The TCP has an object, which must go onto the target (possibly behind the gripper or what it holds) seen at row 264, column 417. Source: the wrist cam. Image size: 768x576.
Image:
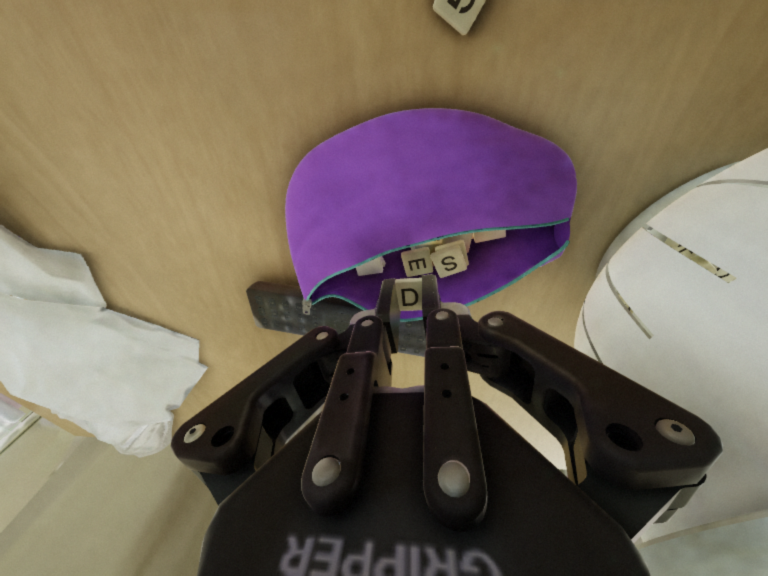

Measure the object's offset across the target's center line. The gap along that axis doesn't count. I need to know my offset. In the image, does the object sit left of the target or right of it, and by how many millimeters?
Left of it, 4.7 mm
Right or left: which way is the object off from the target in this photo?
It's off to the left.
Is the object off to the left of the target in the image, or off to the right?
It's off to the left.
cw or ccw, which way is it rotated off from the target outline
cw
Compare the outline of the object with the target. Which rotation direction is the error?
Clockwise
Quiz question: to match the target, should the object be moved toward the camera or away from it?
Away from it
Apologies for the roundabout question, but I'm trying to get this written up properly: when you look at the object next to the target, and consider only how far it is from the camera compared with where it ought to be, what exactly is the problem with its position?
It's too close to the camera
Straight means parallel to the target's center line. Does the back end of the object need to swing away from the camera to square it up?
Yes
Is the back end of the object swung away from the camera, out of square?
No
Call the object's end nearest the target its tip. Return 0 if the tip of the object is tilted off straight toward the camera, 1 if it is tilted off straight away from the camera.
1
